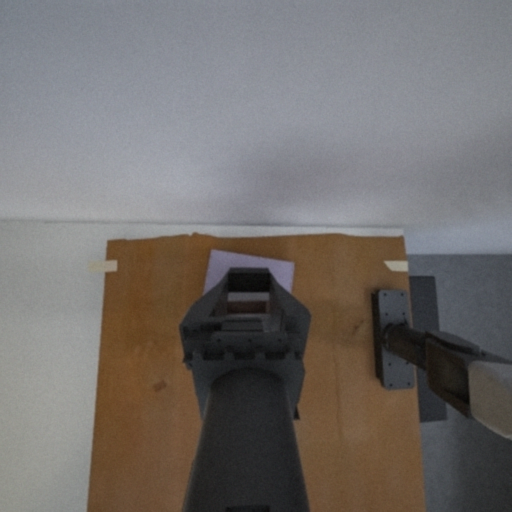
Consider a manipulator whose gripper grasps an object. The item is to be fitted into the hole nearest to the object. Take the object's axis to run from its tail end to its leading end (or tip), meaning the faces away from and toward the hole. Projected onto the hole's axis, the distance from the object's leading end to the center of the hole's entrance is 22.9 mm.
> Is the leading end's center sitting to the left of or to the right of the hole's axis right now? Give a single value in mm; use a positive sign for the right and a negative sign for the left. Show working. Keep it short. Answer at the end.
Leading end at (248, 289), hole at (247, 307)
Gap along the axis ≈ 22.9 mm
Pushed straight in, it lands at (248, 304)
Its miss has a component of 1.4 px to the right
Scale that way ≈ 0.78 px/mm
Offset = 1.4 / 0.78 = 1.8 mm
=> 1.8

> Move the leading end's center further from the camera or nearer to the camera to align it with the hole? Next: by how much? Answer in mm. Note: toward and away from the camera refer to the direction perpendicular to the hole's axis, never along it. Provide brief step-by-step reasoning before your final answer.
Leading end at (248, 289), hole at (247, 307)
Gap along the axis ≈ 22.9 mm
Pushed straight in, it lands at (248, 304)
Its miss has a component of 2.8 px further from the camera
Scale that way ≈ 0.5 px/mm
Offset = 2.8 / 0.5 = 5.6 mm
=> 5.6 mm nearer

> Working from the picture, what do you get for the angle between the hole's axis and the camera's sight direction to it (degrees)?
52

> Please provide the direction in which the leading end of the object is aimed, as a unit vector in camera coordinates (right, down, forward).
[-0.03, 0.95, 0.30]

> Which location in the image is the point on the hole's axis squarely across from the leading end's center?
(247, 291)

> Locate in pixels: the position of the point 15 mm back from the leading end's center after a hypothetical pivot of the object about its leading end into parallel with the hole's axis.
(249, 278)
